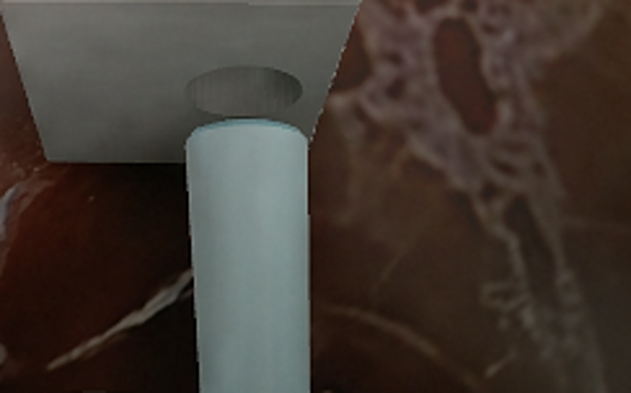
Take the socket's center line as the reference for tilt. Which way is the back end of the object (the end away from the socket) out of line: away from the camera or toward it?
Away from the camera
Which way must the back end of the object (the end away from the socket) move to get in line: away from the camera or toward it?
Toward it
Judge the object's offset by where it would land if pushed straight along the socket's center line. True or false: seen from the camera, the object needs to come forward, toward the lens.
False
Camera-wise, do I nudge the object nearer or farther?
farther
